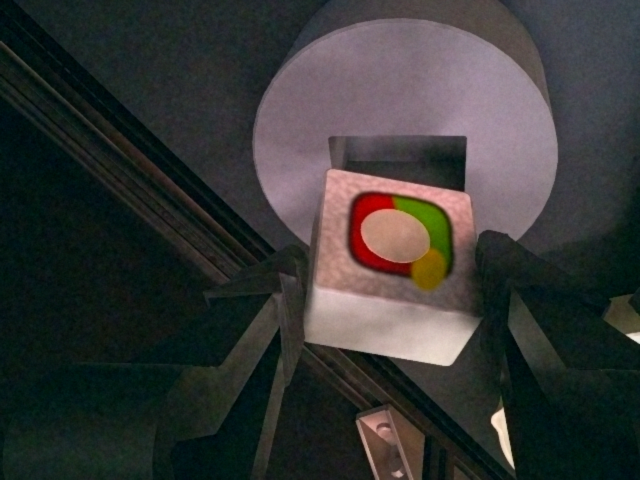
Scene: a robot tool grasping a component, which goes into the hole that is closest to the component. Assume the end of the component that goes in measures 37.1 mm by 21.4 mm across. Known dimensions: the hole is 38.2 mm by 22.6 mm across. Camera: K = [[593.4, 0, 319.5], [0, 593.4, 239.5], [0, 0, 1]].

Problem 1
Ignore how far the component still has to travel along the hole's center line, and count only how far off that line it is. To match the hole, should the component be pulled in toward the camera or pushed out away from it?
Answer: Pushed out

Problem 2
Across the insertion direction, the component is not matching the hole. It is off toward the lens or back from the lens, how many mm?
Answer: Toward the lens, 2.3 mm.

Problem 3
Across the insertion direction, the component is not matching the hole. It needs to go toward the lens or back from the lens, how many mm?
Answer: Back from the lens, 2.3 mm.

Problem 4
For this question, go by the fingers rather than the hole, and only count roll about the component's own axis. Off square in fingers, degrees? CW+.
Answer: +14°

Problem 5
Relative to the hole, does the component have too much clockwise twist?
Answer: Yes.

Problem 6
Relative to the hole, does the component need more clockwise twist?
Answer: No.

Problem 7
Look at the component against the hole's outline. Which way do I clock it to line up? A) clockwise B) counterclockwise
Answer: B

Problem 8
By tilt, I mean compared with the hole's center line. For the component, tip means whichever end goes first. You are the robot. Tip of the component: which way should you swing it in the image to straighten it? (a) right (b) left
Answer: a

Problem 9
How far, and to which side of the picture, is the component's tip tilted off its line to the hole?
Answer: 6° to the left

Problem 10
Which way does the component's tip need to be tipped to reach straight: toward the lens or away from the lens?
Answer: Away from the lens, by 8°.

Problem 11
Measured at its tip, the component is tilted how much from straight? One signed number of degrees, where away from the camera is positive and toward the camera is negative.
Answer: -8°

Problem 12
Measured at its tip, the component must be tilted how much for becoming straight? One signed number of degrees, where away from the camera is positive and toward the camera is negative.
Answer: +8°
